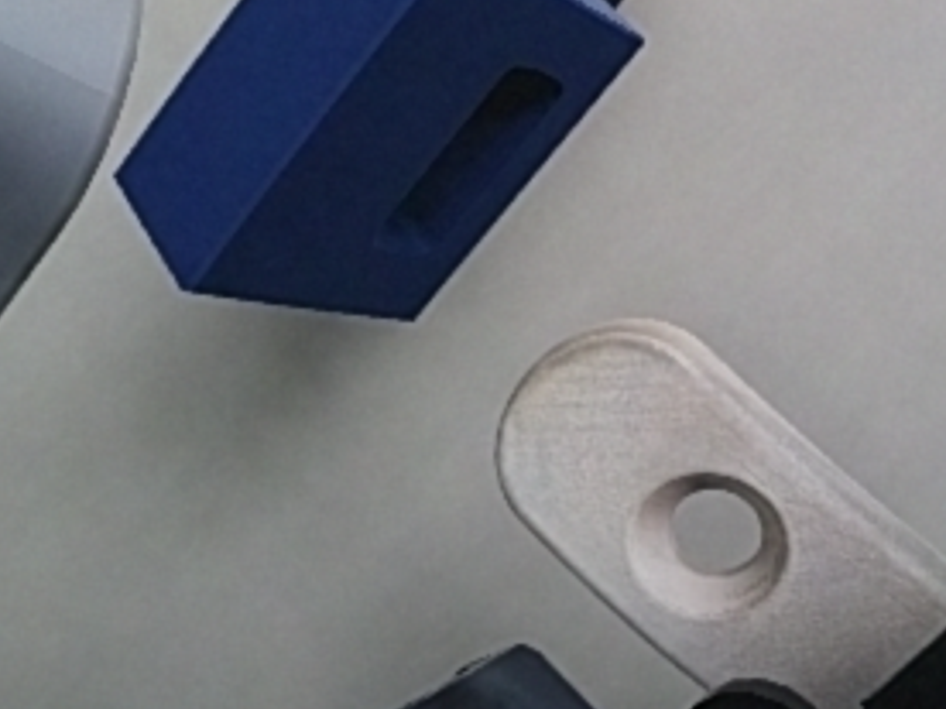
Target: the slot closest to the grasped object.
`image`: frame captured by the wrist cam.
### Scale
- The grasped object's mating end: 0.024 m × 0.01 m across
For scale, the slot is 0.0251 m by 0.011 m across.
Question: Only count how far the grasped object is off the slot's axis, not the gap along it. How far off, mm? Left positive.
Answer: 7.5 mm
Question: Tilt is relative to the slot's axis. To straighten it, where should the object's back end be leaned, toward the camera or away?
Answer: It should be leaned toward the camera.
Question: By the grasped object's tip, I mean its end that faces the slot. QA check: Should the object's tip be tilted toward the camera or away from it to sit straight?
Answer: The tip should be tilted 18° away from the camera.
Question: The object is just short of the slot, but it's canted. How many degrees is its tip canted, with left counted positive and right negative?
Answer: +3°
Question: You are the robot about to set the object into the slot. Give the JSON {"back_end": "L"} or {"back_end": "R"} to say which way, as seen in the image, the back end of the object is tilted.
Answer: {"back_end": "R"}
